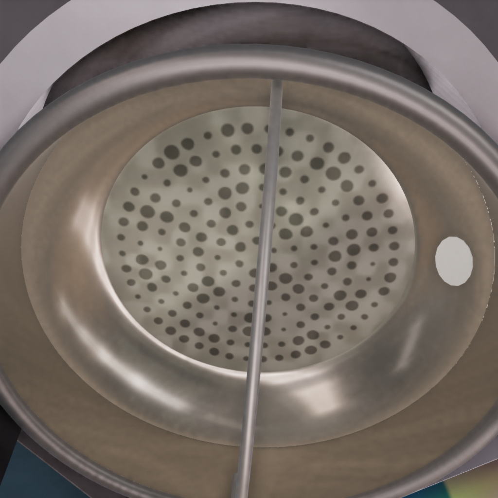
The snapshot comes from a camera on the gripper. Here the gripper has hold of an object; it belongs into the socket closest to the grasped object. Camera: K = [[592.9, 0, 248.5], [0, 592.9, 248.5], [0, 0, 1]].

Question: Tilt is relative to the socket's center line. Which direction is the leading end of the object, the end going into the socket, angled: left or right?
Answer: right

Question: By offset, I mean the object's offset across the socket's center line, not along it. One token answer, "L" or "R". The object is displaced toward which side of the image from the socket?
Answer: R

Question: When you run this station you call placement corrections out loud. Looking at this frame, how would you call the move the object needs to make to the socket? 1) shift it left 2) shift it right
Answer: 1

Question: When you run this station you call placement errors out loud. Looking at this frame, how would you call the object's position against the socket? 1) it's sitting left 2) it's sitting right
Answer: 2

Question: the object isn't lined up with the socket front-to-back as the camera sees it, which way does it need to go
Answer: back, away from the camera
